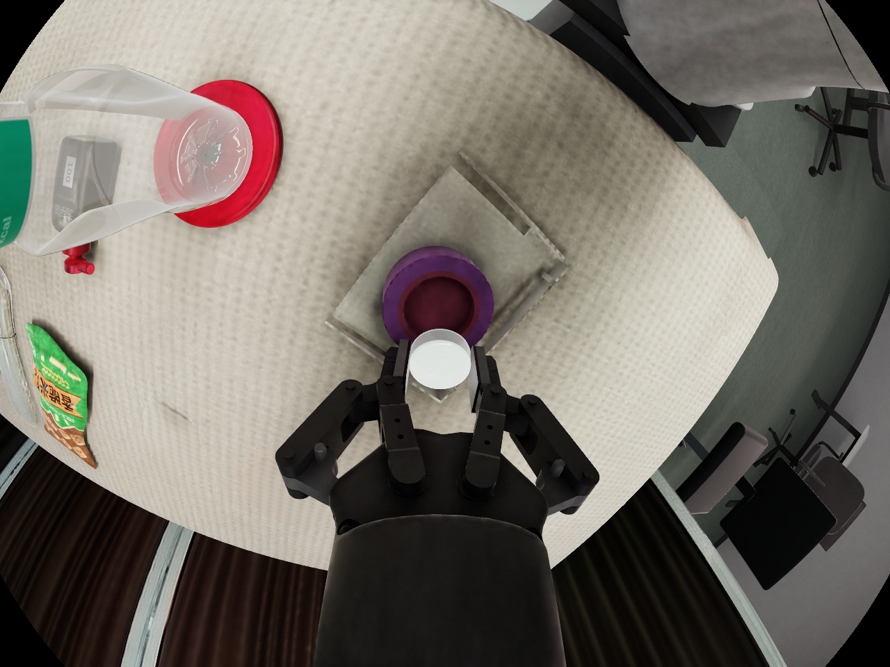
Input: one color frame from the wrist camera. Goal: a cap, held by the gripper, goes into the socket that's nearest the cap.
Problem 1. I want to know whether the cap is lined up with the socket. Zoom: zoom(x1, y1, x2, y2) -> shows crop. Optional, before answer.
zoom(310, 230, 530, 450)
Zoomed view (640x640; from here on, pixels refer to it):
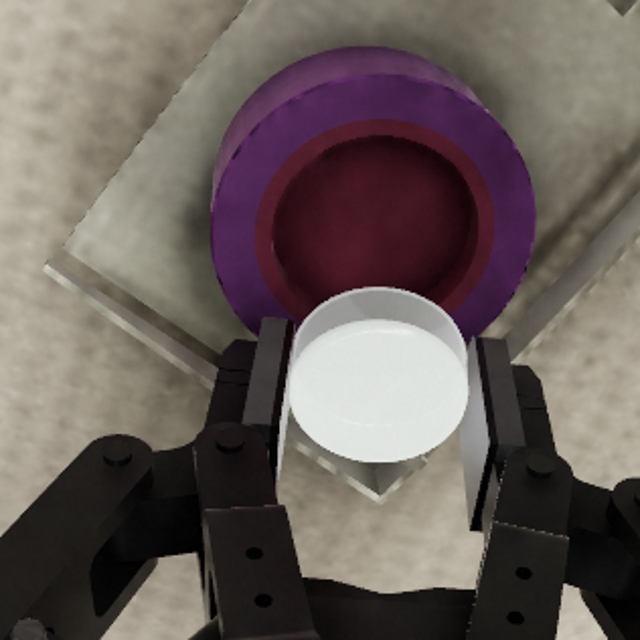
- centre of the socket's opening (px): [376, 235]
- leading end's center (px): [378, 360]
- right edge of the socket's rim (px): [476, 206]
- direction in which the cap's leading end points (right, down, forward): [0.00, -0.55, 0.84]
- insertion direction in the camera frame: [-0.14, -0.44, 0.89]
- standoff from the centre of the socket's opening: 4.5 mm
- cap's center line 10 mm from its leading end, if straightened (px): [385, 384]
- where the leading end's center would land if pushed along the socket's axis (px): [376, 350]

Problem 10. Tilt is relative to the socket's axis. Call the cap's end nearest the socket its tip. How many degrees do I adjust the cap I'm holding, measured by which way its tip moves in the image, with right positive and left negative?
-9.7°

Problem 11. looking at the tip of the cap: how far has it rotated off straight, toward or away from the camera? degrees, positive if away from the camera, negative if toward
-4.3°

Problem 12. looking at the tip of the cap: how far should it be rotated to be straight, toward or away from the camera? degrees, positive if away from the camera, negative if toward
+4.3°

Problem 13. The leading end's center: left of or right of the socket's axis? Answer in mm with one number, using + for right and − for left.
-6.8

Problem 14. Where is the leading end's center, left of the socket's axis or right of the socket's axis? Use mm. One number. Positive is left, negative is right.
6.8

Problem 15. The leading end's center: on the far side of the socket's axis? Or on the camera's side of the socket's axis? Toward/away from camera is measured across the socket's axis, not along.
far side

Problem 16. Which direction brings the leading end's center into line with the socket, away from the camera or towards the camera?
towards
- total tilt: 10.6°
